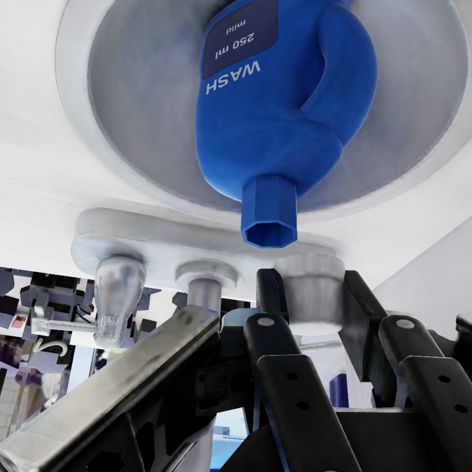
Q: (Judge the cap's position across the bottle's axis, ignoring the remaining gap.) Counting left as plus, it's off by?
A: -13.2 mm

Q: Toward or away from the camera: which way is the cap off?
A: Away from the camera

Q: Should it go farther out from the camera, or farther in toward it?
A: Farther in toward the camera, 11.6 mm.

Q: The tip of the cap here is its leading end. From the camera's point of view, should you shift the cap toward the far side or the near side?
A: The near side

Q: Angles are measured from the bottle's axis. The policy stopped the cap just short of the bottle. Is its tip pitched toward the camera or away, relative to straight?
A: Its tip is pitched toward the camera.

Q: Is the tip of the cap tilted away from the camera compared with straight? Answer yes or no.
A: no
